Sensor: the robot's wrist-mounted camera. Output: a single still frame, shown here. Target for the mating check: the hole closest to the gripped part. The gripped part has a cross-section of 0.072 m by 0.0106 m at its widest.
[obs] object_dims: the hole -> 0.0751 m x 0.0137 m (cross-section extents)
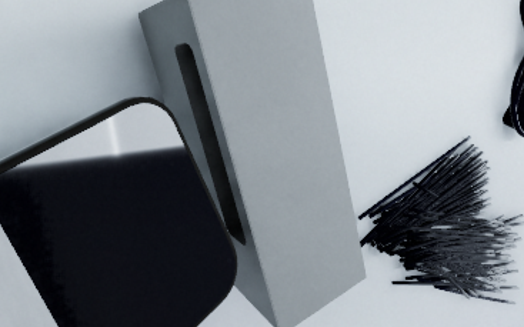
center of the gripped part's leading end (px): (199, 182)
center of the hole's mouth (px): (211, 149)
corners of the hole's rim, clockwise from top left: (172, 44), (190, 42), (248, 249), (227, 232)
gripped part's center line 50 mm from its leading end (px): (64, 280)
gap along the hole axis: 9.3 mm
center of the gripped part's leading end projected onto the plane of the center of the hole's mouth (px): (223, 170)
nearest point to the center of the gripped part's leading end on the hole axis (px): (188, 159)
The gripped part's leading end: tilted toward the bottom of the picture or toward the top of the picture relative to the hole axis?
up
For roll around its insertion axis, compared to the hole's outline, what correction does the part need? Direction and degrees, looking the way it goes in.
Clockwise 7.9°
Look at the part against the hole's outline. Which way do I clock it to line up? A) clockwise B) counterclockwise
A
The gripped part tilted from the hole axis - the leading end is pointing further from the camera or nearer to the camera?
further
